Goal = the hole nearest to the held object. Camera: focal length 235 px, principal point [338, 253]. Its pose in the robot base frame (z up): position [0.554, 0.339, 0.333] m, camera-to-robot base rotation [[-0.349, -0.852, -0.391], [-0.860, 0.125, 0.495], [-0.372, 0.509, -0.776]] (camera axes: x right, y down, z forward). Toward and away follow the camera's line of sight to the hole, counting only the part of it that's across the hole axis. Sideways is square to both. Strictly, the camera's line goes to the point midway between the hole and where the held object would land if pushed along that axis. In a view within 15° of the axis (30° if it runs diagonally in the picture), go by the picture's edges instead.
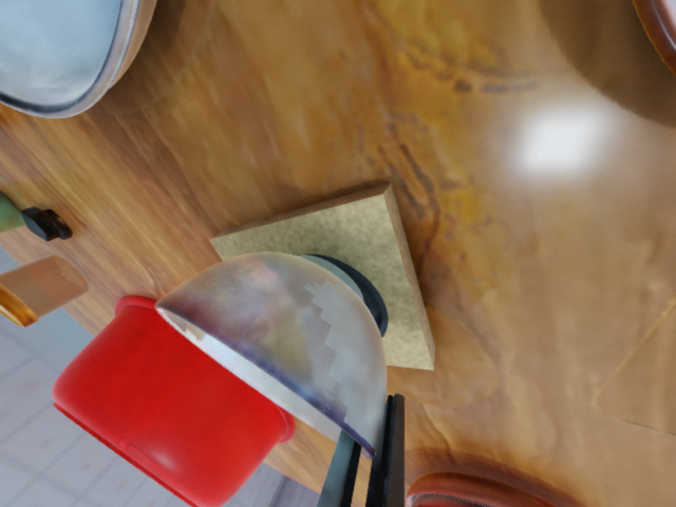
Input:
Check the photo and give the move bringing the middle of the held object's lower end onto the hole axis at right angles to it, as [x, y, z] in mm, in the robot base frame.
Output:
[-24.5, 13.4, 0.0]
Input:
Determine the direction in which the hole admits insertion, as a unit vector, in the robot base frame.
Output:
[0.00, 0.00, -1.00]
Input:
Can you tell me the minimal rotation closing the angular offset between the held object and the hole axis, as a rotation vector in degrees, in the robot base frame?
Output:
[11, 9, 0]
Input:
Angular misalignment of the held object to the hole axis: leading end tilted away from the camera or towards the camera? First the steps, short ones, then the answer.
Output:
If it were straight, the held object would be seen about 48° from end-on
It's seen about 62° from end-on
Its tail end leans 62 - 48 = 14° away from the camera, so its leading end points towards the camera
Answer: Towards
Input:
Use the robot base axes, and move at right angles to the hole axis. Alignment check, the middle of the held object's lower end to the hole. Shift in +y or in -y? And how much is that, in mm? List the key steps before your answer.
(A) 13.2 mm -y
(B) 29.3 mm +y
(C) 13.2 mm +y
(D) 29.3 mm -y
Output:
Move right ≈ 8.6 mm, along [-0.72, -0.69, 0.00]
Move away from the camera ≈ 26.6 mm, along [-0.69, 0.72, 0.00]
y: 8.6 × -0.69 + 26.6 × 0.72 = 13.2 mm
Answer: C
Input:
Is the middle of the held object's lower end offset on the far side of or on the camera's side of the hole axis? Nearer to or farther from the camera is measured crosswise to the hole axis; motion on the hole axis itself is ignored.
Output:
Camera's side
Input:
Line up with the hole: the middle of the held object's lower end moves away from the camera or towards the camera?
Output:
Away
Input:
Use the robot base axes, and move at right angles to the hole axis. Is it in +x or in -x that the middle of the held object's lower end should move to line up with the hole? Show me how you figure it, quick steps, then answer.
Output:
Move right ≈ 8.6 mm, along [-0.72, -0.69, 0.00]
Move away from the camera ≈ 26.6 mm, along [-0.69, 0.72, 0.00]
x: 8.6 × -0.72 + 26.6 × -0.69 = -24.5 mm
Answer: -x
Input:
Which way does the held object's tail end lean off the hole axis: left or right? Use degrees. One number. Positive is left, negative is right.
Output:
1
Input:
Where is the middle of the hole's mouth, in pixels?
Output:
[327, 306]
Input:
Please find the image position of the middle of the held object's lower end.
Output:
[325, 286]
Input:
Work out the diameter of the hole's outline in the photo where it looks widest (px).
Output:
113 px
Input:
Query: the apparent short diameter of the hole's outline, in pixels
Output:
72 px
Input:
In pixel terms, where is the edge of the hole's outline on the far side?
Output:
[309, 333]
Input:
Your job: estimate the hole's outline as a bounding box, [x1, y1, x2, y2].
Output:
[279, 259, 381, 346]
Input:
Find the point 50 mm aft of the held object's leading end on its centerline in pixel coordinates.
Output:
[276, 359]
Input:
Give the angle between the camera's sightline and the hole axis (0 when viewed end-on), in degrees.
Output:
51°
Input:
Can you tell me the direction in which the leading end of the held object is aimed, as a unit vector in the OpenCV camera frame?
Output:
[0.47, -0.65, 0.60]
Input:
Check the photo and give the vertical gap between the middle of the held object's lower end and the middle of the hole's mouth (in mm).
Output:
8.9 mm
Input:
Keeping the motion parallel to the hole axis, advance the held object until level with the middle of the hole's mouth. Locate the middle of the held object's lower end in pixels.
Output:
[330, 278]
